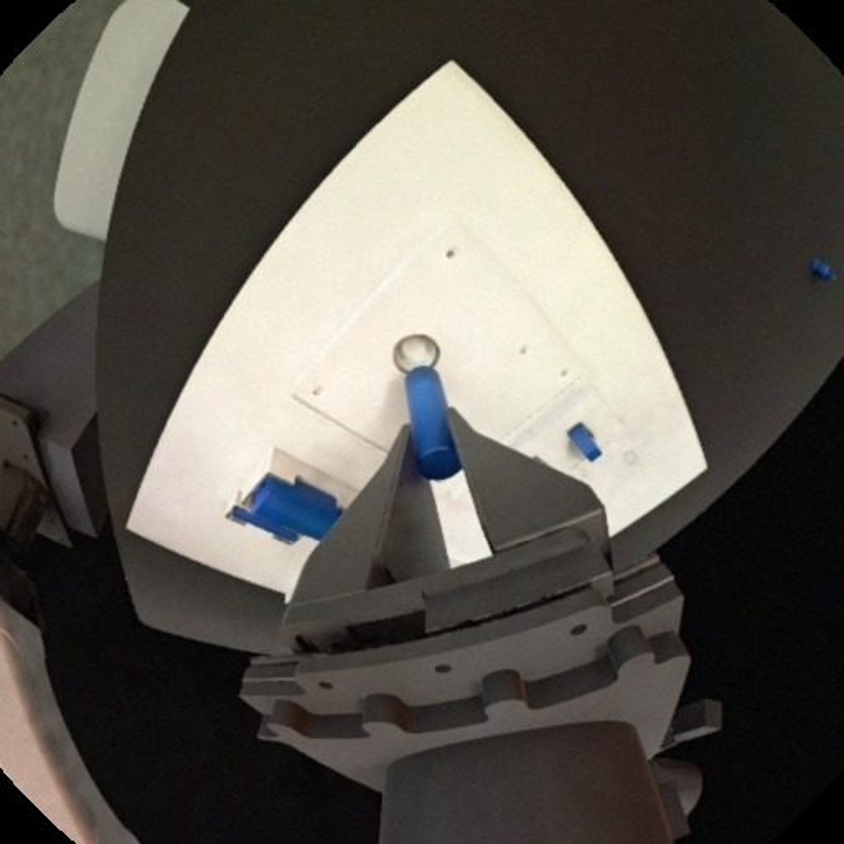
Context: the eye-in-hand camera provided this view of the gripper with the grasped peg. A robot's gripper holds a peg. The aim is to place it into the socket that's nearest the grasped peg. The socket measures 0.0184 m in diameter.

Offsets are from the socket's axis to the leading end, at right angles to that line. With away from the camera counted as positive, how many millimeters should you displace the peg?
-1.8 mm

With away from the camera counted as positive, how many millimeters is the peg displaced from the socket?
1.8 mm
